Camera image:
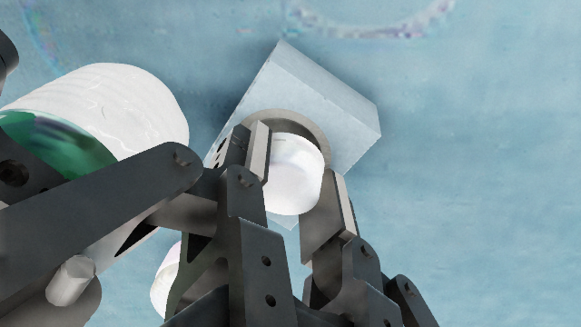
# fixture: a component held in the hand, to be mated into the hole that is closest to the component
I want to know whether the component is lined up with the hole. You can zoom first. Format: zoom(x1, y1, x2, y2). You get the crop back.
zoom(170, 30, 380, 240)
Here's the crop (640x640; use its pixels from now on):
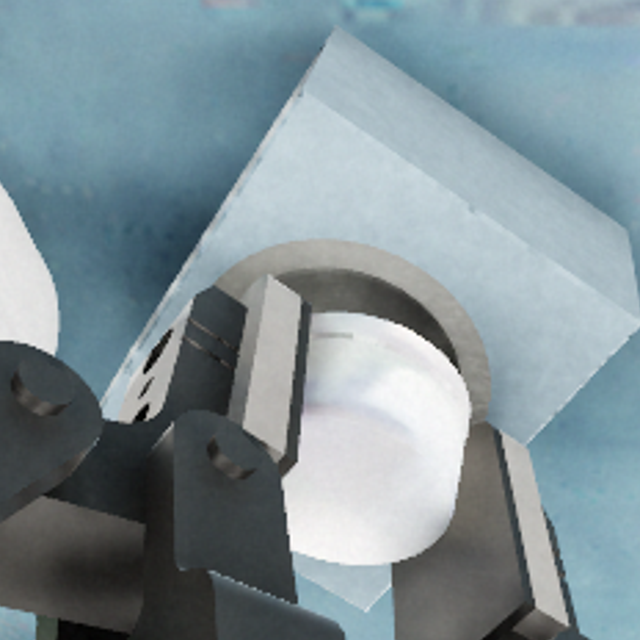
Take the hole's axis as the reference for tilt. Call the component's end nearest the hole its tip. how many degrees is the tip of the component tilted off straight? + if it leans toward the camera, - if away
+12°
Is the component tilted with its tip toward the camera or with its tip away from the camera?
It's tilted 12° with its tip toward the camera.
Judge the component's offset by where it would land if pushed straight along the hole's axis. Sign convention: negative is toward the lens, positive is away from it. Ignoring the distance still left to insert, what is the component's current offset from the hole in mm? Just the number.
-2.3
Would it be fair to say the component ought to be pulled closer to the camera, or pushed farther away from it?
pushed
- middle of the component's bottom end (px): [361, 391]
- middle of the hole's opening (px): [336, 380]
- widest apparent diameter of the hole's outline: 251 px
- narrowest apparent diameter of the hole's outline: 207 px
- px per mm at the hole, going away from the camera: 5.9
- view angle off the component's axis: 46 degrees
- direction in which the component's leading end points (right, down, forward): [0.18, -0.71, 0.69]
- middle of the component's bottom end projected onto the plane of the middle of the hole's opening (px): [365, 373]
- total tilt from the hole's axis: 12 degrees
